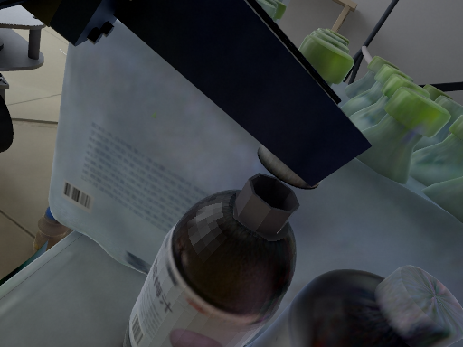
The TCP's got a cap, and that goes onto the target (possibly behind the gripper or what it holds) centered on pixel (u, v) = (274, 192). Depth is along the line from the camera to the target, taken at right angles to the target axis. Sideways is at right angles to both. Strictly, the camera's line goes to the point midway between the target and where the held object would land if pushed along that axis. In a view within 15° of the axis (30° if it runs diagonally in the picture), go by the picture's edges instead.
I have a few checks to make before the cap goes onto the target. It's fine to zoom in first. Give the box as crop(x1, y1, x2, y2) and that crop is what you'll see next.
crop(220, 100, 340, 220)
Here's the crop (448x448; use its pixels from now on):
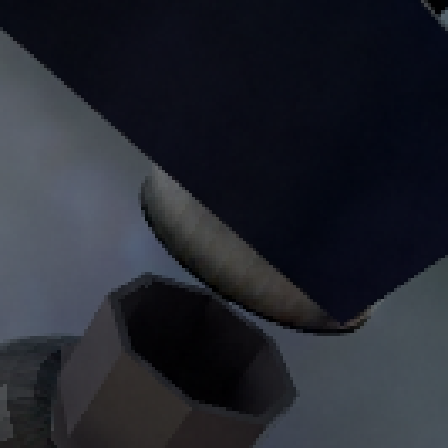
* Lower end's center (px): x=256, y=245
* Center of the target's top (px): x=203, y=345
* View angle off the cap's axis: 64.3°
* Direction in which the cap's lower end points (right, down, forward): [-0.39, 0.75, 0.53]
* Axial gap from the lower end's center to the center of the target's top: 11.6 mm
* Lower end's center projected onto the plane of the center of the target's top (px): x=210, y=313
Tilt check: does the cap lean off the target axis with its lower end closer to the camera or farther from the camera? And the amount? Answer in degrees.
Farther, 0.7°
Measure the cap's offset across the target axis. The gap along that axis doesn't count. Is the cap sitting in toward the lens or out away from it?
out
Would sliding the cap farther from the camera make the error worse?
Yes
